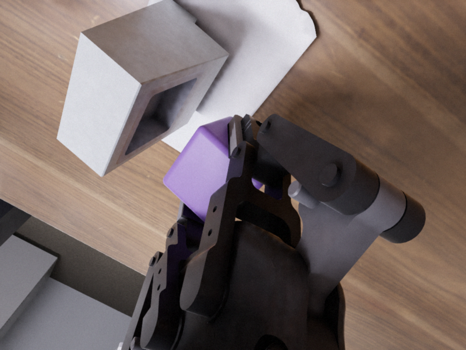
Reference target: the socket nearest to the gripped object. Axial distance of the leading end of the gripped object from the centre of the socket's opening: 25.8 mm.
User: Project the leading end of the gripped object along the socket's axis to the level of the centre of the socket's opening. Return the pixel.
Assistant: (162, 116)

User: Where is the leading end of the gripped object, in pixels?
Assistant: (196, 146)

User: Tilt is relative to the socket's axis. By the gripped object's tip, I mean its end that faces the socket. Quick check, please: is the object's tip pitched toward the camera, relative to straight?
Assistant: No

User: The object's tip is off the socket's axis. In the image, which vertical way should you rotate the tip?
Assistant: Down

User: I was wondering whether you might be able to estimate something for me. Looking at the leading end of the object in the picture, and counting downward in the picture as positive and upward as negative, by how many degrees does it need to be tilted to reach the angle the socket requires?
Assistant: +2°

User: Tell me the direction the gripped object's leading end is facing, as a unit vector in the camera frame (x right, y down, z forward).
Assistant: [-0.74, -0.67, 0.07]

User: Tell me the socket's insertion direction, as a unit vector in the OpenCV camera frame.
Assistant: [-0.76, -0.65, -0.01]

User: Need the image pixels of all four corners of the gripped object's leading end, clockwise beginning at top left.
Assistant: (198, 124), (230, 114), (195, 161), (159, 181)

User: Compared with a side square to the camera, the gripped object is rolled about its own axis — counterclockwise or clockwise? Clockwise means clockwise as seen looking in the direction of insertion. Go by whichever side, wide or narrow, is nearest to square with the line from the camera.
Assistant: counterclockwise

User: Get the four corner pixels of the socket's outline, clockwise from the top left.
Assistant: (151, 95), (198, 76), (168, 129), (123, 157)

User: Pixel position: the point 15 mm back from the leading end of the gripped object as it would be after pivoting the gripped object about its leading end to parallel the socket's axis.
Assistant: (216, 163)

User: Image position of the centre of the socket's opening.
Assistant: (161, 115)

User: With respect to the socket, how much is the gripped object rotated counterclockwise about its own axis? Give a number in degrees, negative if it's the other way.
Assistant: -10

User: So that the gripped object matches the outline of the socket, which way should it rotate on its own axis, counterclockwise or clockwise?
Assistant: counterclockwise

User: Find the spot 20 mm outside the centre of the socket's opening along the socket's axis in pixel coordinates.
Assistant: (188, 139)

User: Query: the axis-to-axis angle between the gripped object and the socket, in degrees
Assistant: 5
